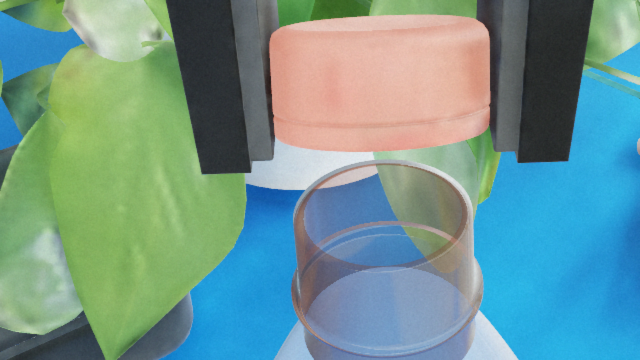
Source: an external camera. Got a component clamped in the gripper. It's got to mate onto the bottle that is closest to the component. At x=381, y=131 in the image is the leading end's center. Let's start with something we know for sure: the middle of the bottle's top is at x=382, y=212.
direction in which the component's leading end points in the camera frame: [0.05, 0.97, 0.22]
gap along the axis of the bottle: 10.9 mm
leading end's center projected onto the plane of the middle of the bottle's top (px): x=384, y=193
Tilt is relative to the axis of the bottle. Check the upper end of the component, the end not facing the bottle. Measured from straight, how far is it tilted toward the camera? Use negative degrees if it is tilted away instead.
-25°
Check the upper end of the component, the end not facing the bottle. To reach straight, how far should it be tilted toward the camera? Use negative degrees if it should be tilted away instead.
25°
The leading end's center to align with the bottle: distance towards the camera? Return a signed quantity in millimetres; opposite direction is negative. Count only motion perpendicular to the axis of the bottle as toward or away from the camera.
4.3
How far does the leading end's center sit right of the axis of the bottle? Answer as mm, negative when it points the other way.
0.4
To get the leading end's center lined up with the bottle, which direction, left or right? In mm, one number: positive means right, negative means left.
-0.4
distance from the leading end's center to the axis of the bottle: 4.3 mm
